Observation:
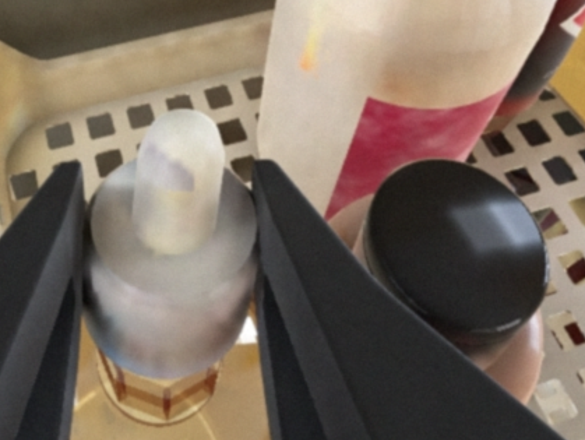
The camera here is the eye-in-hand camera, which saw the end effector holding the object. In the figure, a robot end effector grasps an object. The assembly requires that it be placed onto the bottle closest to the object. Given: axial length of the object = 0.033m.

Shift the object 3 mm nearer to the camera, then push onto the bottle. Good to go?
No. Tilt the object's tail end 11 degrees nearer to the camera, pivoting on its leading end. Then make that move, and push it straight on.
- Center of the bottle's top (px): (161, 320)
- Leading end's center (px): (165, 290)
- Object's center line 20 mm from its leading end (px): (165, 204)
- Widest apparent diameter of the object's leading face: 170 px
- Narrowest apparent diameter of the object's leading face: 162 px
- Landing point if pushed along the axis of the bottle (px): (165, 297)
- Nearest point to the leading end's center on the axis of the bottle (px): (161, 313)
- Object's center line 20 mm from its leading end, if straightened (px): (166, 234)
